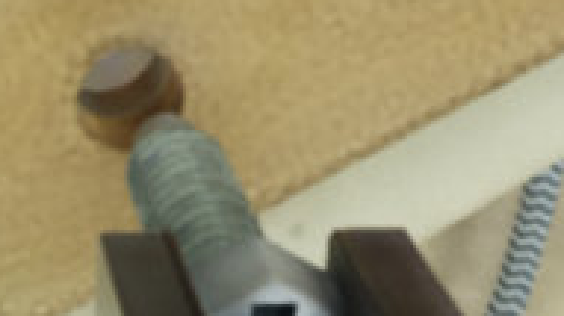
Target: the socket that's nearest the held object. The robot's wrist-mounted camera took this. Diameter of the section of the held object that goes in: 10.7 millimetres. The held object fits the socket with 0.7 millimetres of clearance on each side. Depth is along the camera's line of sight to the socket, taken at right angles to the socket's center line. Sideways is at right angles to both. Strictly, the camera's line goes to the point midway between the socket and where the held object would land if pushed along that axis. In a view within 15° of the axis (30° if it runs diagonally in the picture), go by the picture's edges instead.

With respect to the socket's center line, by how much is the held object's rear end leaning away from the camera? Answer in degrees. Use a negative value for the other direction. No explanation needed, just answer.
+0.9

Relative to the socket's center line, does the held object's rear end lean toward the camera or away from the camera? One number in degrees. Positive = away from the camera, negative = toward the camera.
+0.9

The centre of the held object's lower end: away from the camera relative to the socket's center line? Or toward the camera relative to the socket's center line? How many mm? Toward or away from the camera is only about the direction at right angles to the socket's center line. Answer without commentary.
Away, 2.6 mm

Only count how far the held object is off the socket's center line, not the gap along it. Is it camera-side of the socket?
No.
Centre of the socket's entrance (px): (131, 100)
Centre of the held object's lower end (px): (164, 141)
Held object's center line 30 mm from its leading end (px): (218, 270)
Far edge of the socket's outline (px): (150, 145)
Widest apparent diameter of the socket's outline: 108 px
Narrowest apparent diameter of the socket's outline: 99 px
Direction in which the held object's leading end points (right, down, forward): [-0.11, -0.50, 0.86]
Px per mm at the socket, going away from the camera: 8.1
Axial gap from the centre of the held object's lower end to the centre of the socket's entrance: 7.8 mm
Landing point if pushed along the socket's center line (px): (152, 114)
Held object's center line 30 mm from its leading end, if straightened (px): (217, 266)
